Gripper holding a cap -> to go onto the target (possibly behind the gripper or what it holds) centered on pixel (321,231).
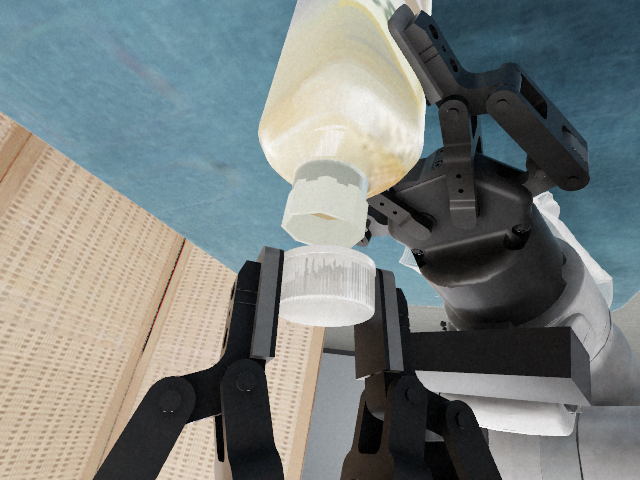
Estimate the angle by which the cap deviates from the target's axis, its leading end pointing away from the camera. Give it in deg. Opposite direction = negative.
3
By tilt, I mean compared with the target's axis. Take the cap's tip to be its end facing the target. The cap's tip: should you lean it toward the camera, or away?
toward
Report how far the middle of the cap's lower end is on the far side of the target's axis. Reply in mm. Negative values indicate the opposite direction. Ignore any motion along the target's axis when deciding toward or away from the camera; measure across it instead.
5
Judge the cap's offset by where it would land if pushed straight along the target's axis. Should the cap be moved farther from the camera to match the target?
No
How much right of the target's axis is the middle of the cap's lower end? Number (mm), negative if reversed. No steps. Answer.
4
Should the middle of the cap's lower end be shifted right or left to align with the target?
left
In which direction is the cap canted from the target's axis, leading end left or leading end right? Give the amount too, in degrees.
left, 7°
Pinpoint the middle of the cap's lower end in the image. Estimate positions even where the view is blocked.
[325, 267]
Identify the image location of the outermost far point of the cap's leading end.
[321, 284]
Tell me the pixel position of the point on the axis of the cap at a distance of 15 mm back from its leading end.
[323, 306]
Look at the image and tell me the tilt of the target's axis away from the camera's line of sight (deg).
64°
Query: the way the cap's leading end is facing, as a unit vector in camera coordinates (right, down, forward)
[0.05, -0.88, 0.47]
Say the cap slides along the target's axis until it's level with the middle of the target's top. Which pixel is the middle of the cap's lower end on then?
[330, 238]
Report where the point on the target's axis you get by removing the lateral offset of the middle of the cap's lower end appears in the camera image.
[316, 260]
